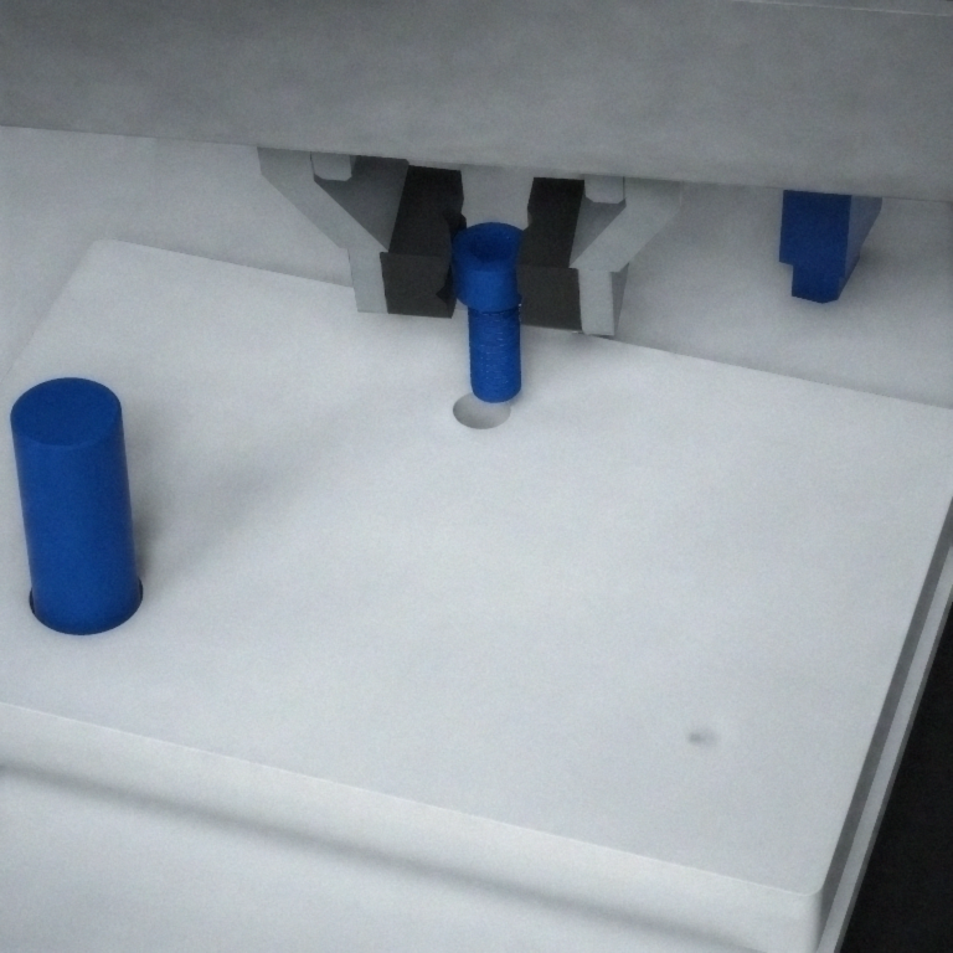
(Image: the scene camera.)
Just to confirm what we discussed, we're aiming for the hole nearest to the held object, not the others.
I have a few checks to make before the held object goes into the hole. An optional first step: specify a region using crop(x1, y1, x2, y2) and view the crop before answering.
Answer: crop(360, 210, 640, 490)
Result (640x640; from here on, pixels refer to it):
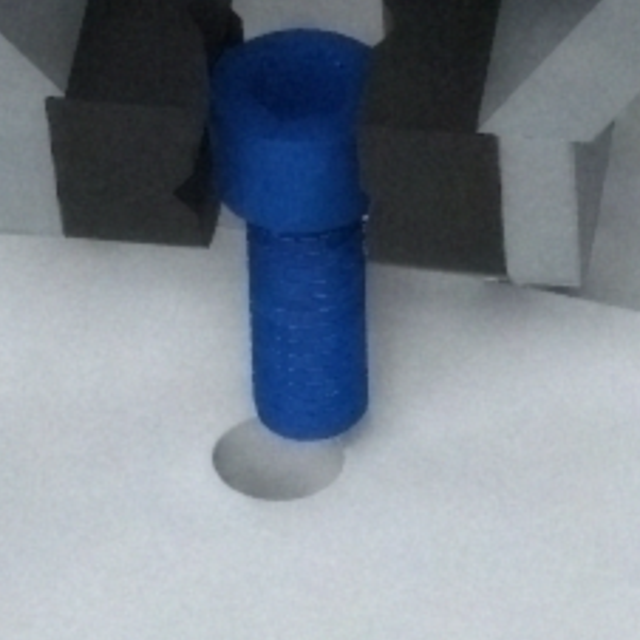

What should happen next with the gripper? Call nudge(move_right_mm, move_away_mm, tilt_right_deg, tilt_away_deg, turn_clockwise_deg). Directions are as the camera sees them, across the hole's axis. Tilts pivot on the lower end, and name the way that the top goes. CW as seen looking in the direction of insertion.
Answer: nudge(-2.2, -2.4, 1, 0, 0)

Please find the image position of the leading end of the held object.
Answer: (310, 402)

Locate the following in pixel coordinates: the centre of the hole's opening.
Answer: (278, 455)

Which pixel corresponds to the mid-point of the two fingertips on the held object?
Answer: (309, 197)

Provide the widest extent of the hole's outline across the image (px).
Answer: 130

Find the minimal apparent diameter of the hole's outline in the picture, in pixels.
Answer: 85

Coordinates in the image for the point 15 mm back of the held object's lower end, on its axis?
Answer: (305, 236)

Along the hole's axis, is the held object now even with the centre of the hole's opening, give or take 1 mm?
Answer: No

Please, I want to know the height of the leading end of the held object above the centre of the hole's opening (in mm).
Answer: 2.8

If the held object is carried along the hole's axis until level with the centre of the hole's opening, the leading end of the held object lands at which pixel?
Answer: (310, 433)
